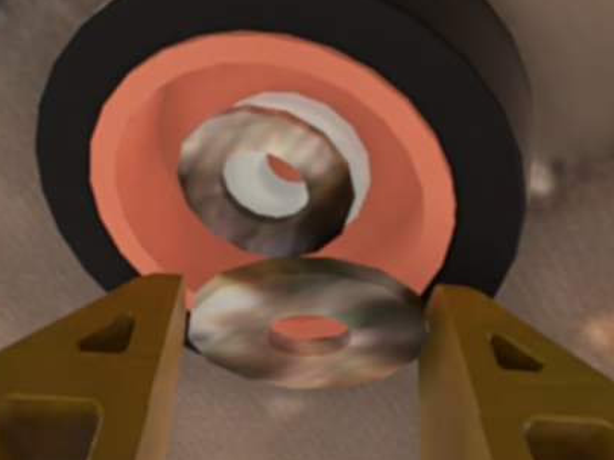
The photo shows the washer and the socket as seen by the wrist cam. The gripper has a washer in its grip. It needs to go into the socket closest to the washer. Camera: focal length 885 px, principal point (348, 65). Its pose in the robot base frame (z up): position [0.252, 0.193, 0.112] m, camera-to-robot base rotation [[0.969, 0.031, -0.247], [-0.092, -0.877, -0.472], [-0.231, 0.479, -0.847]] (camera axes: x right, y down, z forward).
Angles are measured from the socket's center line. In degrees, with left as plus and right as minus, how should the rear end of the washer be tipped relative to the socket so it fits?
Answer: +17°
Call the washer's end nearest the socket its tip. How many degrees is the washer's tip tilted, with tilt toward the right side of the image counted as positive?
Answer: -17°
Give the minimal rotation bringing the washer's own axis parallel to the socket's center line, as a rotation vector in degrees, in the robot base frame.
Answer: [-17, -11, 0]
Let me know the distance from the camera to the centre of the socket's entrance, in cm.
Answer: 12.2 cm
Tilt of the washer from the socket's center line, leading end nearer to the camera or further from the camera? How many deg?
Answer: 11° nearer
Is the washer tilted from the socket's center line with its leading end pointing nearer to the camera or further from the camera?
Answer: Nearer
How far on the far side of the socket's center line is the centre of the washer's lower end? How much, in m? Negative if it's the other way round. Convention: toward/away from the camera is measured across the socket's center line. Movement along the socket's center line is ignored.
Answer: 0.0043
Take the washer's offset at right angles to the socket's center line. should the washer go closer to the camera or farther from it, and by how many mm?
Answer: closer to the camera, 4.3 mm
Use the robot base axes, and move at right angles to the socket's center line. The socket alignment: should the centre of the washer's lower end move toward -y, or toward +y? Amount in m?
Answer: 0.0089 m +y
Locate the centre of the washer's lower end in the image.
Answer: (309, 319)
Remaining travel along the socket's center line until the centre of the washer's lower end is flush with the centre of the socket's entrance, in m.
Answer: 0.0119 m
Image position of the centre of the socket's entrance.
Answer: (263, 201)
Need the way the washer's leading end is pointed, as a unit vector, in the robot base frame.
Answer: [-0.19, 0.29, -0.94]
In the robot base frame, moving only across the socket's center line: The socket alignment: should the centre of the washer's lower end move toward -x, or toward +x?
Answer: -x
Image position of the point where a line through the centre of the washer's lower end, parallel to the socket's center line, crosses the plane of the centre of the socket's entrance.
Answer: (332, 257)
